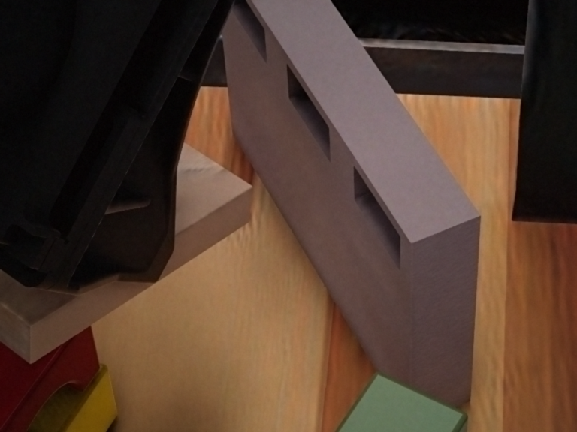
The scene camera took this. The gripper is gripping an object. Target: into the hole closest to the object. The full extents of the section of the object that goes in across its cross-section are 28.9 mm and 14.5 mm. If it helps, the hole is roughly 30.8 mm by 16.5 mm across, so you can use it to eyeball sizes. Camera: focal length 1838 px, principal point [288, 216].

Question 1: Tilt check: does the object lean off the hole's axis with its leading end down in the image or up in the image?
up

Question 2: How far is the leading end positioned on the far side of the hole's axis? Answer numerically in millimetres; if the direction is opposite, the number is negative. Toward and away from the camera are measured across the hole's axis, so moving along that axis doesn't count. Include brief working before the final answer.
Leading end at [217, 181], hole at [308, 112]
Gap along the axis ≈ 36.6 mm
Pushed straight in, it lands at [325, 140]
Its miss has a component of 6.4 px toward the camera
Scale that way ≈ 0.85 px/mm
Offset = 6.4 / 0.85 = 7.5 mm
So: -7.5

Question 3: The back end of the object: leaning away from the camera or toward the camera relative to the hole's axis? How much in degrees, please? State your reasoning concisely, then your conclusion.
If it were straight, the object would be seen about 78° from end-on
It's seen about 54° from end-on
Its back end leans 78 - 54 = 24° toward the camera, so its leading end points away from the camera
So: 24 degrees toward

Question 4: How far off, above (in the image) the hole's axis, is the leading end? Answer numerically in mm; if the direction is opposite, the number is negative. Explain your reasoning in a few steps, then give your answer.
Leading end at [217, 181], hole at [308, 112]
Gap along the axis ≈ 36.6 mm
Pushed straight in, it lands at [325, 140]
Its miss has a component of 32.0 px down in the image
Scale that way ≈ 3.22 px/mm
Offset = 32.0 / 3.22 = 9.9 mm
So: -9.9

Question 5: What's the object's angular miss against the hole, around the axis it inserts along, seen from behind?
4 degrees counterclockwise

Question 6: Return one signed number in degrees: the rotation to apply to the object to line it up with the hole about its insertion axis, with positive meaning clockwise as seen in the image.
4

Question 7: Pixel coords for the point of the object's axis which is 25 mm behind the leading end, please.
[159, 217]

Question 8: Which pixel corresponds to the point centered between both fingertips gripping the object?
[123, 235]

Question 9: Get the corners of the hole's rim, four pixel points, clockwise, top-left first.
[286, 62], [329, 127], [330, 163], [288, 98]

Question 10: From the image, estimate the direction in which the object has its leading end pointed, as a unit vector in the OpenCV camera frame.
[0.66, -0.43, 0.61]

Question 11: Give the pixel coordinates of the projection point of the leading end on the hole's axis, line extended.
[200, 153]
